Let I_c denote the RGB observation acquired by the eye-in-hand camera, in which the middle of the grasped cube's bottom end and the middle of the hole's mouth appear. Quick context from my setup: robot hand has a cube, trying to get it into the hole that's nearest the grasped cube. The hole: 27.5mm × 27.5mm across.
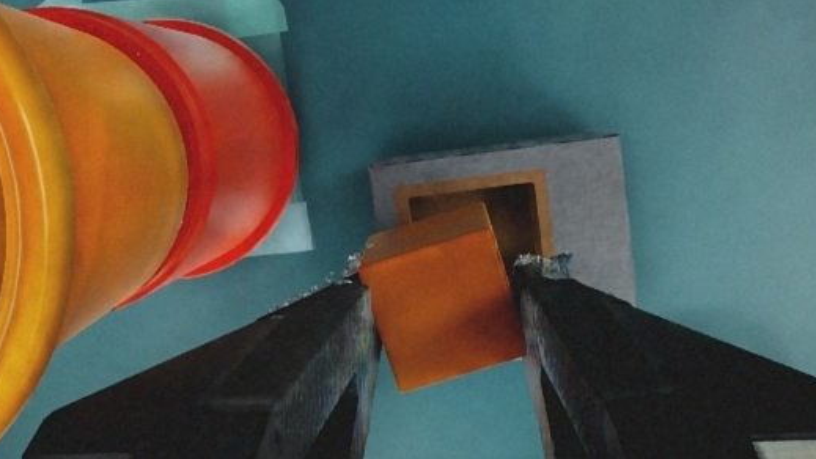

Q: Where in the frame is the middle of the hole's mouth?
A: (478, 253)
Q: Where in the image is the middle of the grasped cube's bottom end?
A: (443, 273)
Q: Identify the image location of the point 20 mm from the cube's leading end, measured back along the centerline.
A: (444, 304)
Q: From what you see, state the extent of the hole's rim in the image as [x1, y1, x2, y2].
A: [406, 181, 549, 324]
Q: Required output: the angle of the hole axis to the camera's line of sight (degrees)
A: 10 degrees
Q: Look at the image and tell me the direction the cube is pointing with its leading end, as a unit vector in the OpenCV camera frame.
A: [0.01, -0.16, 0.99]
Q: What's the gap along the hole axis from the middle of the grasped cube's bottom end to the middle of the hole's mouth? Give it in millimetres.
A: Hard to tell from nearly end-on: about 0 to 14 mm. A look from the side would settle it.
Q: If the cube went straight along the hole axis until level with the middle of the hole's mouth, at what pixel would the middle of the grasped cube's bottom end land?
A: (442, 267)
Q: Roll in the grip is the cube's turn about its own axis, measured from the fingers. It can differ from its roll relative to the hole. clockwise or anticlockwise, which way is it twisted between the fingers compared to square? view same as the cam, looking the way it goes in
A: anticlockwise
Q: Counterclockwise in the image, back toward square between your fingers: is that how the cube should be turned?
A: No
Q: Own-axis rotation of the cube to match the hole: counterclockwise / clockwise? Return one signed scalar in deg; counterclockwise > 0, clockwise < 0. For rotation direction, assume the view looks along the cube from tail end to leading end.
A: -10
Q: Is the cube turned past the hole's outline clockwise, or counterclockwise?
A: counterclockwise
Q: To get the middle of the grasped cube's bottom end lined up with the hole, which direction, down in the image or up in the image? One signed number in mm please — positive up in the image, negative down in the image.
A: 3
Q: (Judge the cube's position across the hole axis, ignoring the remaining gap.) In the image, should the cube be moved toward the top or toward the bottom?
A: Top
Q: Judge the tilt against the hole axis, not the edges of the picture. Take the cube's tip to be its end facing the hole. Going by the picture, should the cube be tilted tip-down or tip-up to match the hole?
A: tip-down
